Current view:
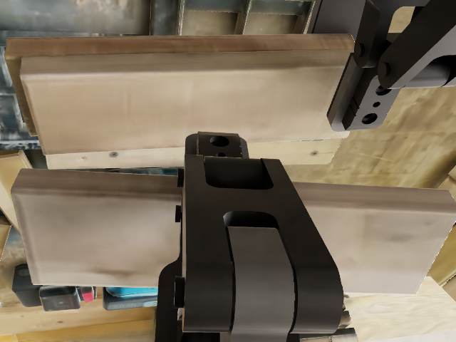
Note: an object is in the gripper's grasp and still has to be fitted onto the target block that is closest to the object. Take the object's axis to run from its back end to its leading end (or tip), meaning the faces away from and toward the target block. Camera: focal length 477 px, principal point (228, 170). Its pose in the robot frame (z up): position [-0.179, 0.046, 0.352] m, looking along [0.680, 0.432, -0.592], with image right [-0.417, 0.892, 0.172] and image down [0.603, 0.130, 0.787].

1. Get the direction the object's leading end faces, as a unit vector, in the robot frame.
[0.18, 0.22, -0.96]

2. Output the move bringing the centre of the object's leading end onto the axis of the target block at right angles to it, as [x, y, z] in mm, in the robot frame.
[-2.4, -3.2, 0.0]

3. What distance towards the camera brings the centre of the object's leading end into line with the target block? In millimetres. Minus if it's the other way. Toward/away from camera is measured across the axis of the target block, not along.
4

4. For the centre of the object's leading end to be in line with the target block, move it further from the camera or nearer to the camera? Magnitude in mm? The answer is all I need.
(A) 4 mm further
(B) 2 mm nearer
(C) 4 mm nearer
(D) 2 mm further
C

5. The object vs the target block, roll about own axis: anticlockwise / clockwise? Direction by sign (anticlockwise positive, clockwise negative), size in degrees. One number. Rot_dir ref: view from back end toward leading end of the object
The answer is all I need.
-1

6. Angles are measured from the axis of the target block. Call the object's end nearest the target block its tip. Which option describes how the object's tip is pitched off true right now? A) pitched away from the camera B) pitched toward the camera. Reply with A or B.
A

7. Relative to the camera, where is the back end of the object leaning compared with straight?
Toward the camera

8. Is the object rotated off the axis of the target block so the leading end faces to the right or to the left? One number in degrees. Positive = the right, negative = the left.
5

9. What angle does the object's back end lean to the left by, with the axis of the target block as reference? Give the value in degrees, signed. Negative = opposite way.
5

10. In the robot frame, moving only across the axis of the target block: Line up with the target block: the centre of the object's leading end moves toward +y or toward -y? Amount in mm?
-y, 3 mm

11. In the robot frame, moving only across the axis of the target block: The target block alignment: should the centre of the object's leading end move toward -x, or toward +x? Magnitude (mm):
-x, 2 mm

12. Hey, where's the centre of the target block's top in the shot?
(208, 112)

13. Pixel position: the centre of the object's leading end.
(236, 225)

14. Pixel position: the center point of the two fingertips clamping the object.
(209, 202)

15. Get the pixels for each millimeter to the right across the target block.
2.3

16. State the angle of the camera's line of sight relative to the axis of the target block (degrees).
46°

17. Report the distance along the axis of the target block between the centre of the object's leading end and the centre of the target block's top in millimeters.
56 mm

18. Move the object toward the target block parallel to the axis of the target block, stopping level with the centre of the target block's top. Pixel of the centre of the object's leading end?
(213, 117)
